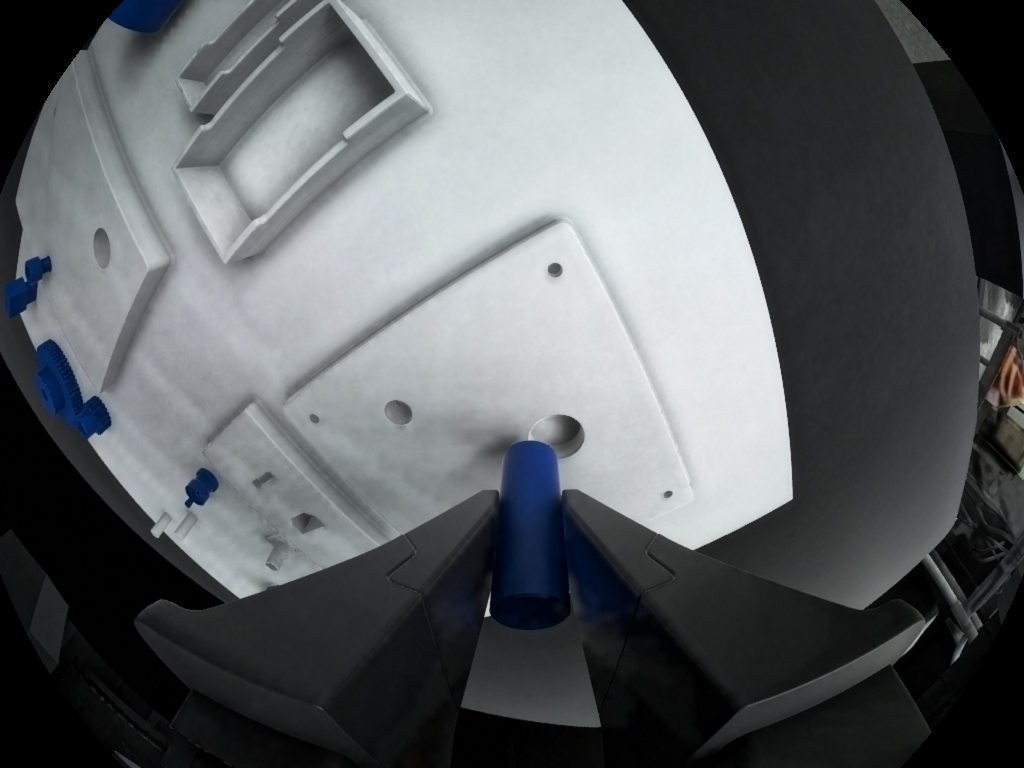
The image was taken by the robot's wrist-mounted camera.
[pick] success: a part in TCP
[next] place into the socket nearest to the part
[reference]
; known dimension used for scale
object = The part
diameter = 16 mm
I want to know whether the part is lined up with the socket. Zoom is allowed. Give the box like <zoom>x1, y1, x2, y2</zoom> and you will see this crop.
<zoom>350, 330, 680, 660</zoom>
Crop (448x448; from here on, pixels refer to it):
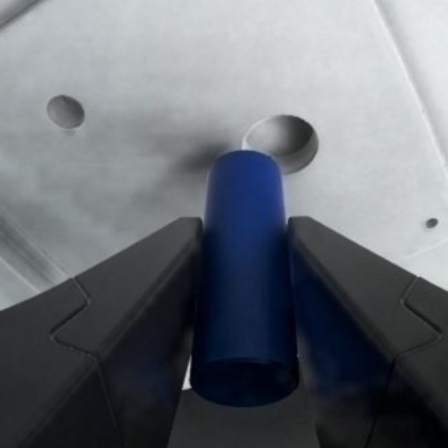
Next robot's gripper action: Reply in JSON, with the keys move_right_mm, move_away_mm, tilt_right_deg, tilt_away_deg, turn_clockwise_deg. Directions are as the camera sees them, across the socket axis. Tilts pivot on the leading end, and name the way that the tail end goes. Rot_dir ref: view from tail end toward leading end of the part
{"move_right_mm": 8.4, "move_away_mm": -0.8, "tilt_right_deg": 0, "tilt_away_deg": 1, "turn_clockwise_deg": 0}
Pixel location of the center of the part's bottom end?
(244, 178)
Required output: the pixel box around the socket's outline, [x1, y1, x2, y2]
[243, 115, 317, 176]
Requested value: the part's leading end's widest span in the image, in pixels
75 px
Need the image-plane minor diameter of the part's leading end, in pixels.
57 px
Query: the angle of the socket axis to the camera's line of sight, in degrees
36.7°
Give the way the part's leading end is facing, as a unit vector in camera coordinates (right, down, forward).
[0.03, -0.46, 0.89]
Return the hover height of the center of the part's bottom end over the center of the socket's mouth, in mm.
9 mm
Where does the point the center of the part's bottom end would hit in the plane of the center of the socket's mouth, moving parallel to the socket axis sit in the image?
(244, 152)
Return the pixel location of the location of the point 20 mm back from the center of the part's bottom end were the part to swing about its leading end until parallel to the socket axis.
(245, 247)
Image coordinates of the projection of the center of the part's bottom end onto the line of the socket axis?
(283, 172)
